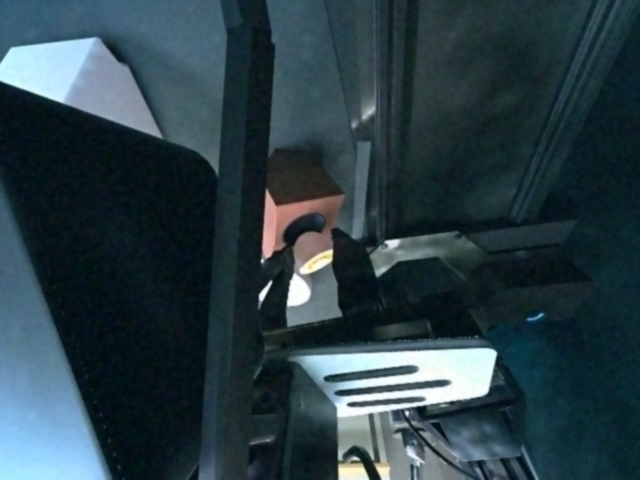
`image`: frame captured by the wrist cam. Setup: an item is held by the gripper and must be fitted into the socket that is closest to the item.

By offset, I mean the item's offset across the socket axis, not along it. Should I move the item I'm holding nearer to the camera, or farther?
I should move it nearer.

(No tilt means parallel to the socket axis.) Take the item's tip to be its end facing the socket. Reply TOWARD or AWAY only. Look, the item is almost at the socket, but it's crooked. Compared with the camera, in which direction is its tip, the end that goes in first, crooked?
TOWARD

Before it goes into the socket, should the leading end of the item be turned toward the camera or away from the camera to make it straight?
away

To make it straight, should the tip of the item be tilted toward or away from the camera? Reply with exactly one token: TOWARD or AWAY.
AWAY

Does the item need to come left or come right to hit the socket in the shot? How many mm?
Right, 3 mm

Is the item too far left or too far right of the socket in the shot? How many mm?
Left, 3 mm

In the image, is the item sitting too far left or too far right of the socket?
Left
